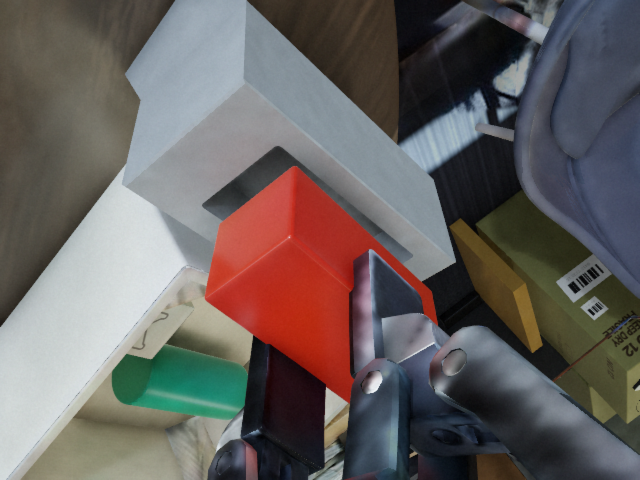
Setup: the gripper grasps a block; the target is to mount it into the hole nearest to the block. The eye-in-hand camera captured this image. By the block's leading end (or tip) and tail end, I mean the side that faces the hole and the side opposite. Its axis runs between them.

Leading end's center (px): (329, 258)
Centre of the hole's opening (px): (313, 232)
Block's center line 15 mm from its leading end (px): (330, 294)
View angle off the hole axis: 46°
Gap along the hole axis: 11.4 mm
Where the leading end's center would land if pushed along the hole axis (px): (327, 229)

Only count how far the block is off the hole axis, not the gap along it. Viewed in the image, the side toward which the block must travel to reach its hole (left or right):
Left

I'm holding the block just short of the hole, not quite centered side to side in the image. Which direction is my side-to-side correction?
Leftward.

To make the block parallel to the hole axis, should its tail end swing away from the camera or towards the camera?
Away

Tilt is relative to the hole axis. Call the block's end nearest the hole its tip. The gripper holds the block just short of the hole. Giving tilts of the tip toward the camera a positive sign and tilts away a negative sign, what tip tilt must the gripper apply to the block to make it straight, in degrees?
+8°

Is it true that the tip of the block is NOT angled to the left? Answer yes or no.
yes
